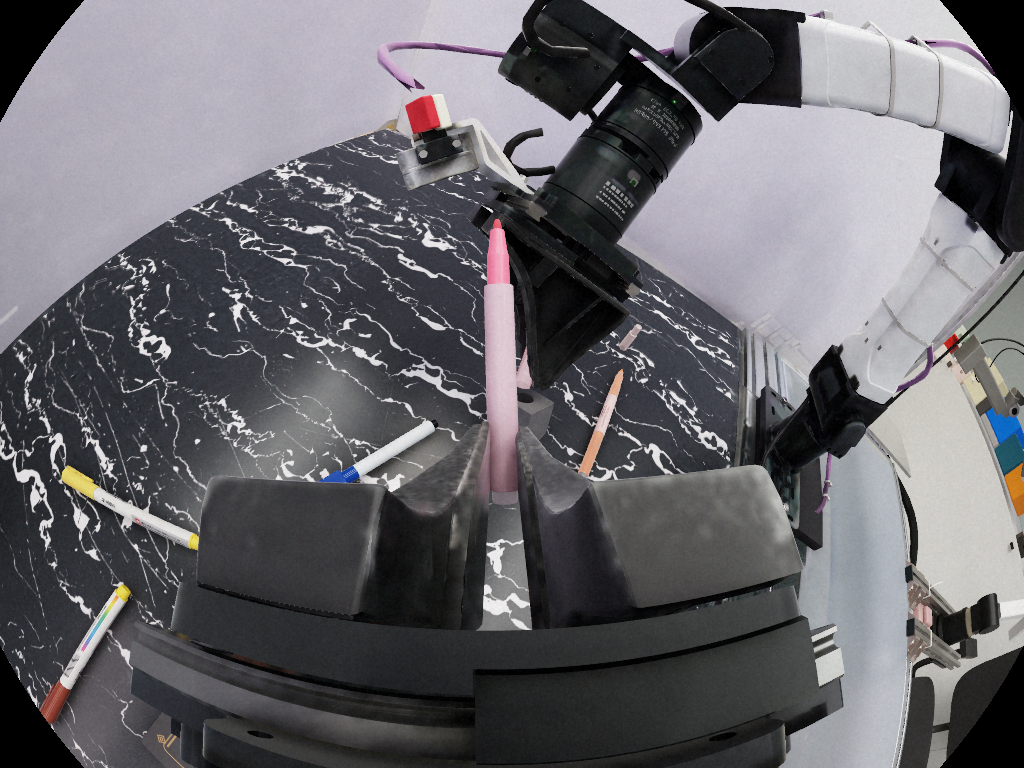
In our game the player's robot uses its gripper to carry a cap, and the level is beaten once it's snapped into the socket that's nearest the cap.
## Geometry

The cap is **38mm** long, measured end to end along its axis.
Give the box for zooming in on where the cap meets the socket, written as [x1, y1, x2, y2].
[470, 350, 570, 450]
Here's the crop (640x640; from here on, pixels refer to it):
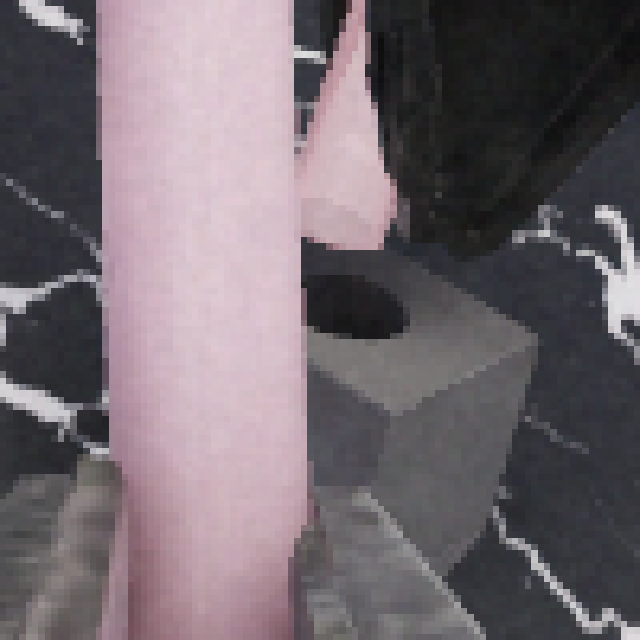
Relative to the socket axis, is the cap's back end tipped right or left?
right
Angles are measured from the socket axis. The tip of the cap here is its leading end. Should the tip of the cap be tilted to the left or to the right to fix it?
The tip should be tilted to the right.
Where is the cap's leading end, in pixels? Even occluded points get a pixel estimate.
[332, 223]
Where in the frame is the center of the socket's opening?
[347, 306]
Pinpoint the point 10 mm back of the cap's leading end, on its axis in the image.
[360, 144]
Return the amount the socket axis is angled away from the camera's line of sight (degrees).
60°
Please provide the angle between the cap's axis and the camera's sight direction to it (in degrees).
65°
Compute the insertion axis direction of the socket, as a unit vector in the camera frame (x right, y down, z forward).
[-0.18, 0.86, 0.48]
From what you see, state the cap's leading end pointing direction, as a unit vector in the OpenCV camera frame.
[-0.30, 0.85, 0.43]
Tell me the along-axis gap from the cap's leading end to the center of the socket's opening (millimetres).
7.1 mm
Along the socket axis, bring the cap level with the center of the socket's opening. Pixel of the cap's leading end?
[319, 277]
